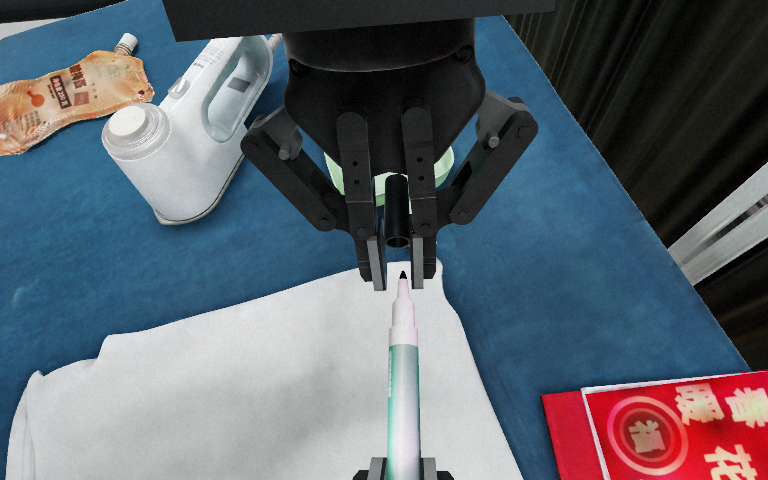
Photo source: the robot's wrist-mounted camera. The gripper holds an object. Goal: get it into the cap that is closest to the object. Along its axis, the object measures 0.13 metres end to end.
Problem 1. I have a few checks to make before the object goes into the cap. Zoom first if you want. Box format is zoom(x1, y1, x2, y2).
zoom(340, 220, 470, 350)
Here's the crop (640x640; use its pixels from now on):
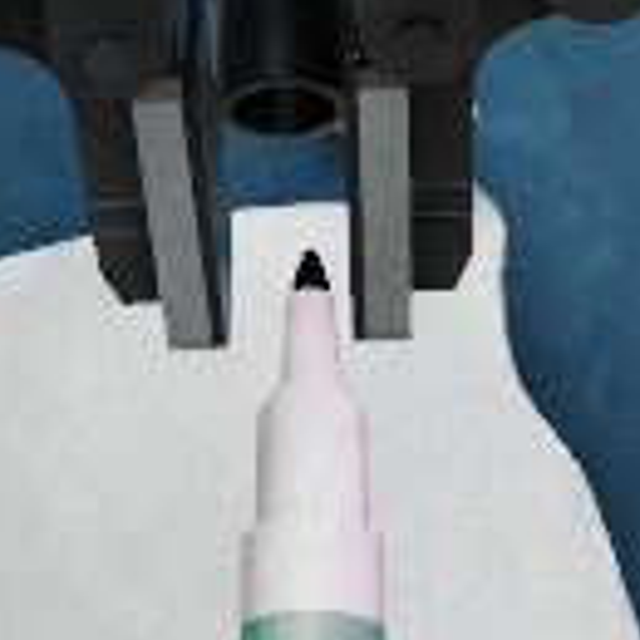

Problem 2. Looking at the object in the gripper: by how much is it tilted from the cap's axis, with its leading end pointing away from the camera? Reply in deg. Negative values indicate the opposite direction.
6

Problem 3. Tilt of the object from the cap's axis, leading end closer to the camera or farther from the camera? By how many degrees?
Farther, 6°

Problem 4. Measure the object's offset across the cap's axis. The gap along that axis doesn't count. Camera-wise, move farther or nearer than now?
Farther

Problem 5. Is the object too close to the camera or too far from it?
Too close

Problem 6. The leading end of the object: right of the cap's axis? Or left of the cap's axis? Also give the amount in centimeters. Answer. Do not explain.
Right, 0.27 cm

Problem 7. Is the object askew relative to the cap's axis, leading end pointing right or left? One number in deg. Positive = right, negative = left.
1

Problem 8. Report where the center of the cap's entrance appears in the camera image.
[283, 111]

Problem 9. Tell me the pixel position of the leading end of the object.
[310, 251]

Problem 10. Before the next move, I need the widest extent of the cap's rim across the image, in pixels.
106 px

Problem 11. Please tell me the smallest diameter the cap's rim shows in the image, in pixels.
47 px

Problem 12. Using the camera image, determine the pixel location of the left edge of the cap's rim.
[230, 112]

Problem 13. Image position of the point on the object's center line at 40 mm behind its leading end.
[312, 596]

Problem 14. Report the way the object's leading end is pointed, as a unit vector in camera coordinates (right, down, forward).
[0.02, -0.84, 0.54]

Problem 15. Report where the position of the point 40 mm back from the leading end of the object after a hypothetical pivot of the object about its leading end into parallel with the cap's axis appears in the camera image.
[320, 608]

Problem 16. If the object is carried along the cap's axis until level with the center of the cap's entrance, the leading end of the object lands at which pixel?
[306, 100]

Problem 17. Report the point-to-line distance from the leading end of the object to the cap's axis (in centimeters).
0.38 cm
